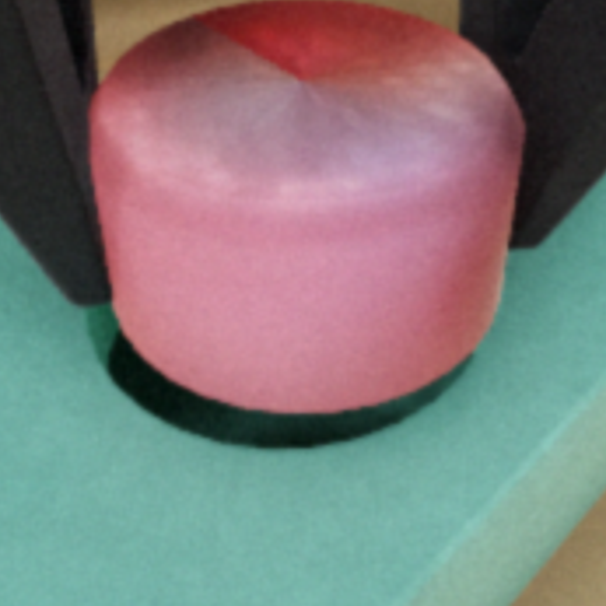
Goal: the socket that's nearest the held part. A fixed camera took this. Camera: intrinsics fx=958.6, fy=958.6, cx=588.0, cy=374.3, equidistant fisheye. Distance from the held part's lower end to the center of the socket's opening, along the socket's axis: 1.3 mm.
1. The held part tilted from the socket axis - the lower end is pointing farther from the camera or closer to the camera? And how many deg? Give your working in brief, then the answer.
If it were straight, the held part would be seen about 47° from end-on
It's seen about 50° from end-on
Its top leans 50 - 47 = 3° farther from the camera, so its lower end points closer to the camera
=> 3 degrees closer

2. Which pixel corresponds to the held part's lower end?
(304,265)

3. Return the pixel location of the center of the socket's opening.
(285,280)

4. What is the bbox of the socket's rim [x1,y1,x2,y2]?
[84, 156, 489, 449]

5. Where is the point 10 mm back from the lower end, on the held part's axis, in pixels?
(303,162)

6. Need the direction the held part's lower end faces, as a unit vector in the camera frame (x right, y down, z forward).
[-0.18, 0.69, 0.70]

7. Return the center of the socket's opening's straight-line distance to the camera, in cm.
8.0 cm

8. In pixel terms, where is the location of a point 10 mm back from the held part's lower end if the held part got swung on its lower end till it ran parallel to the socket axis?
(303,167)

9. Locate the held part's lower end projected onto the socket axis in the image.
(285,269)

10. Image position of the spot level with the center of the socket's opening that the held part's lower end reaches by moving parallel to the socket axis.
(305,276)
